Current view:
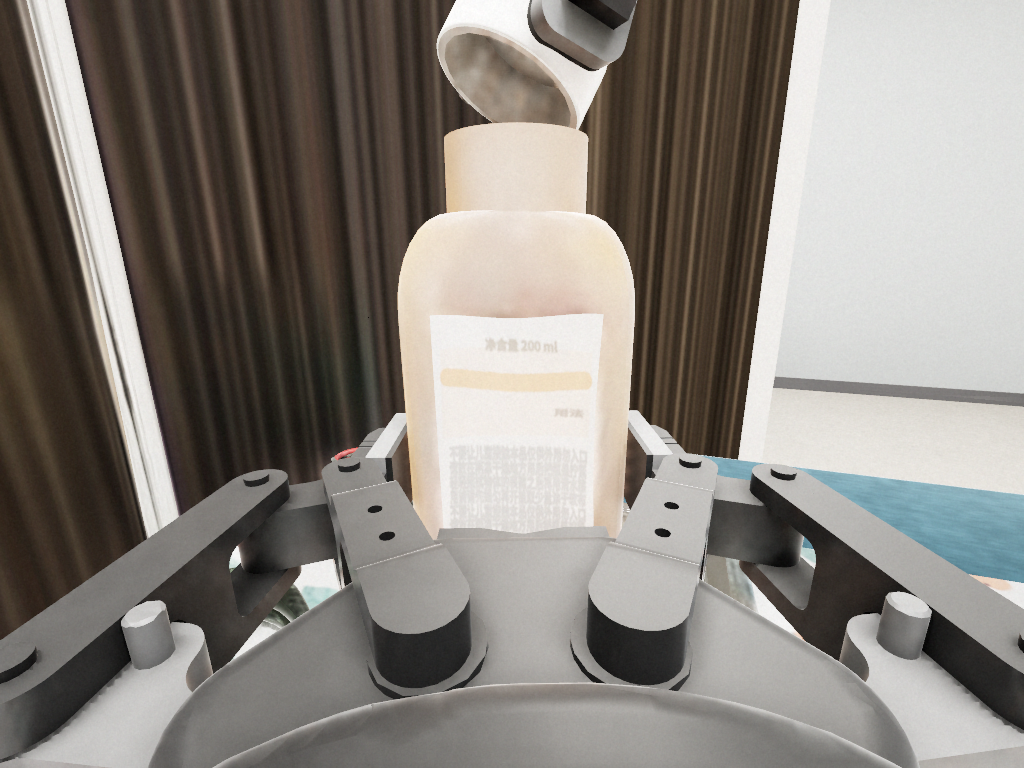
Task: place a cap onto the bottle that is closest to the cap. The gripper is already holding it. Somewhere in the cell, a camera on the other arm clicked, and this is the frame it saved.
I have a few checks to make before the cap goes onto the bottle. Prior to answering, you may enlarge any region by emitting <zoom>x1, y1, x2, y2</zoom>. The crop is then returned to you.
<zoom>420, 0, 670, 250</zoom>
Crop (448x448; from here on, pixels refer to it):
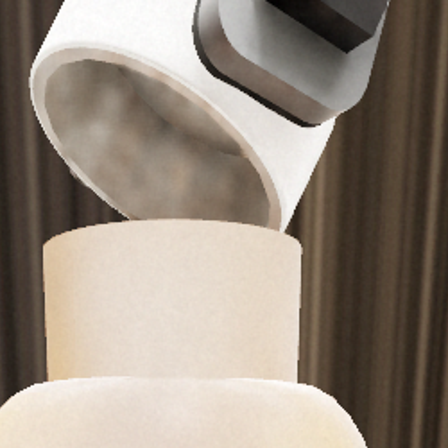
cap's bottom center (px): (157, 165)
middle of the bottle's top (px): (171, 252)
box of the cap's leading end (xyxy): [28, 44, 285, 258]
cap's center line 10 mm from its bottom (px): (188, 103)
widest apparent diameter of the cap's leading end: 301 px
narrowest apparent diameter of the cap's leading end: 145 px
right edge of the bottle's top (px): (301, 251)
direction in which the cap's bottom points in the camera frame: [-0.45, 0.89, 0.03]
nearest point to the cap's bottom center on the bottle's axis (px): (171, 152)
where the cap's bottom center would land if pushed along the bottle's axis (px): (158, 261)
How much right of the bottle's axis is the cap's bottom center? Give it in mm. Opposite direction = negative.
-2.0
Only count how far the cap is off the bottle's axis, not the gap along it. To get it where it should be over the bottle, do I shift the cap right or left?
right
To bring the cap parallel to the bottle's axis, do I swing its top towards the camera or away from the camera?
towards
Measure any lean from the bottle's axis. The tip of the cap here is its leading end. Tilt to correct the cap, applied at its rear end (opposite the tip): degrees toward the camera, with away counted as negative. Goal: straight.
14°
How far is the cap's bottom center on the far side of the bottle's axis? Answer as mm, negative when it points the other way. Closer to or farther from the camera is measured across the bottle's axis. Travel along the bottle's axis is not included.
5.4
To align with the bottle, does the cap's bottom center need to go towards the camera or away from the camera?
towards
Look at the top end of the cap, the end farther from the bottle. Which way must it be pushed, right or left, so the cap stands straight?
Left
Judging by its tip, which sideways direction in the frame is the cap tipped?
Left
